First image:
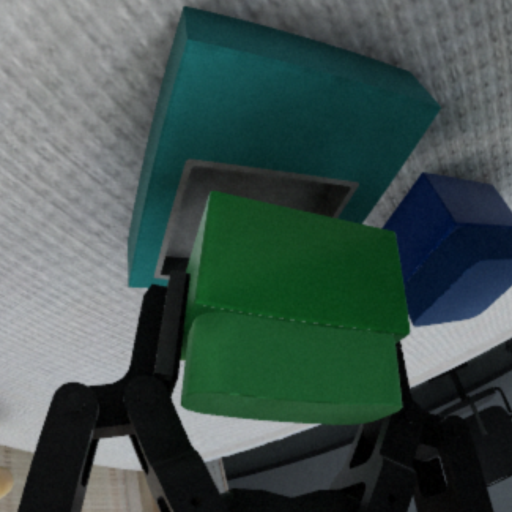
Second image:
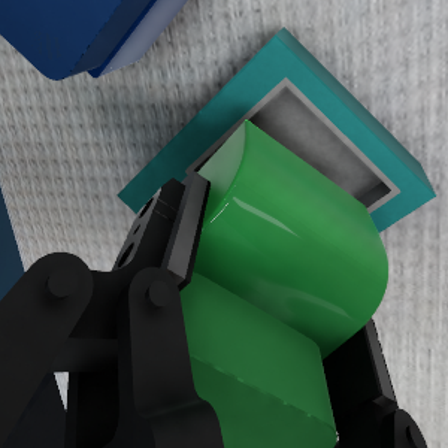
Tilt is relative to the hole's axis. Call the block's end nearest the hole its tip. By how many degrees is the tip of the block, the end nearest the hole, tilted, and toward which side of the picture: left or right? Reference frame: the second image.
15° to the left

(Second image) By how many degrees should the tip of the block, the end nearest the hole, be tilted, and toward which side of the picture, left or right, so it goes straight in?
15° to the right

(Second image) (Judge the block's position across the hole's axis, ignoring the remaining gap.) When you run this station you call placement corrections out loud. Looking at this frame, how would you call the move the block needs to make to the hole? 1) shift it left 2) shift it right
2

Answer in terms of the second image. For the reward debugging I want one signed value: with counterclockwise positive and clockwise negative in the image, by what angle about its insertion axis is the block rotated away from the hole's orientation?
4°

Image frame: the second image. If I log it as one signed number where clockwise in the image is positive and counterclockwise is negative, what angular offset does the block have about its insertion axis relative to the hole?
-4°

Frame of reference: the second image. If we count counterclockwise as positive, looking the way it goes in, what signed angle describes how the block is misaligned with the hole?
4°

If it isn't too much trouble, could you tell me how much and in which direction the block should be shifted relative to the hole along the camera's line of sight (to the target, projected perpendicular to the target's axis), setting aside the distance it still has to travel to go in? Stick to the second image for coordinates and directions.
6.6 mm toward the camera

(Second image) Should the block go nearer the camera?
Yes

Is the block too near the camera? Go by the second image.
No
